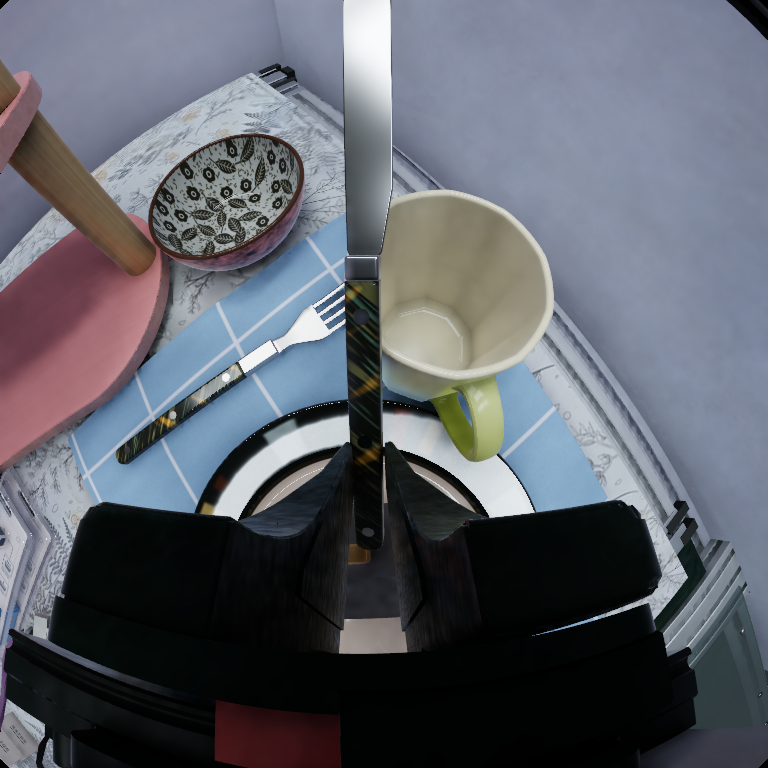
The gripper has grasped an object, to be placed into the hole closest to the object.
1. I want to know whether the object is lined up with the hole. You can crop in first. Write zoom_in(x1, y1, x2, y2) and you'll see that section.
zoom_in(290, 460, 430, 600)
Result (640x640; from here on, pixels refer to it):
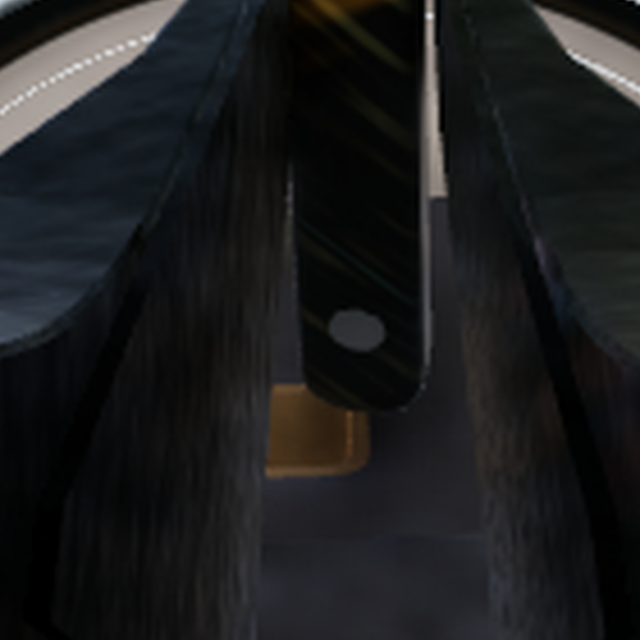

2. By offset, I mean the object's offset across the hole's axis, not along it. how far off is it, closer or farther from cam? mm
farther, 1.7 mm

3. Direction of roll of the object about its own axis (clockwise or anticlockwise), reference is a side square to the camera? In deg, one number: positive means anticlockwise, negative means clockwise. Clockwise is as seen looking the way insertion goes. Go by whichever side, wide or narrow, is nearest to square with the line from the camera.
-10

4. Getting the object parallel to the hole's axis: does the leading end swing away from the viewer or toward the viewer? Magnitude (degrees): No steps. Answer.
1° toward

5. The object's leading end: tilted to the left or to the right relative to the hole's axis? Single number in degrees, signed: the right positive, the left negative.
+1
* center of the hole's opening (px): [279, 430]
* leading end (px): [367, 390]
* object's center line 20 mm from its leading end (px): [361, 247]
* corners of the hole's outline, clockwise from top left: [210, 394], [349, 392], [352, 466], [206, 468]
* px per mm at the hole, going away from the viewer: 7.0

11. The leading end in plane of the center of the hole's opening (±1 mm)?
no
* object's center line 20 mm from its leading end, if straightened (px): [363, 245]
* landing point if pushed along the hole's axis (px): [368, 414]
